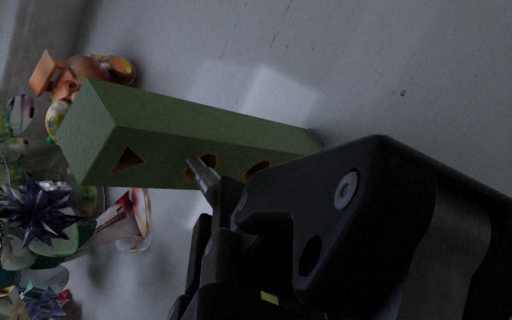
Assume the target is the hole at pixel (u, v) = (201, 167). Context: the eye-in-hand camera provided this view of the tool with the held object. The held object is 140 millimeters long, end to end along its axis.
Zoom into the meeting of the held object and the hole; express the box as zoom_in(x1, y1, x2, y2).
zoom_in(110, 100, 240, 230)
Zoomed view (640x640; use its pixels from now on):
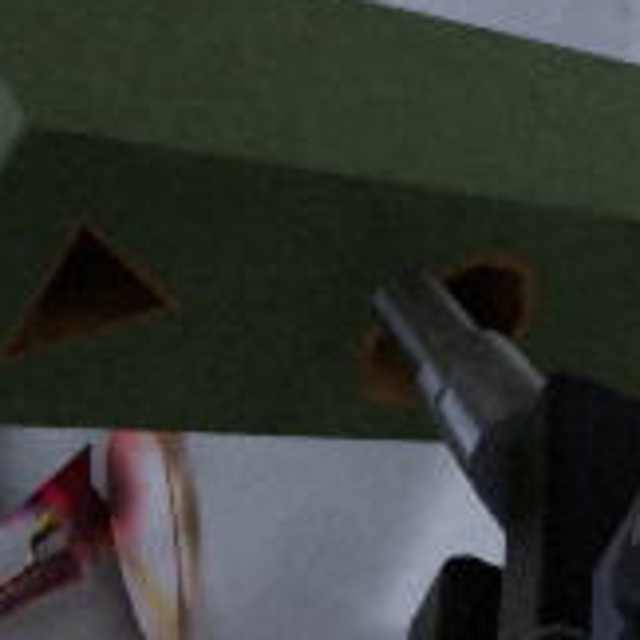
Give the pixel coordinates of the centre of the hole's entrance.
[451, 331]
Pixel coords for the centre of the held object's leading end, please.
[404, 297]
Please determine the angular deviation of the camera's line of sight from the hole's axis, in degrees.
57°
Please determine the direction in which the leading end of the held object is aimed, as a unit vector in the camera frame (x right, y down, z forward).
[-0.51, -0.54, 0.67]
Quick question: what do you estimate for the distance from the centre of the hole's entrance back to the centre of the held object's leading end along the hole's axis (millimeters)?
6.0 mm
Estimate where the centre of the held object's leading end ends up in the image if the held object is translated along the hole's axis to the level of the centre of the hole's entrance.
[370, 249]
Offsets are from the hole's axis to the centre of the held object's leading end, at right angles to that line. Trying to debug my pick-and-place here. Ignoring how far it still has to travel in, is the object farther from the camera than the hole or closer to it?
Closer
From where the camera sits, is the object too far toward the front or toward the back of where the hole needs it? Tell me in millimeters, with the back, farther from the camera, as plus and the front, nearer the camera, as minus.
-17.2 mm
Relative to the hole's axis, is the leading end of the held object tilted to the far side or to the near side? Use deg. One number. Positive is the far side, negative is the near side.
12
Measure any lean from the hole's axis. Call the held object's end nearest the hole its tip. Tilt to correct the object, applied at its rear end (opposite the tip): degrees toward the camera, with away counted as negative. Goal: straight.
-12°
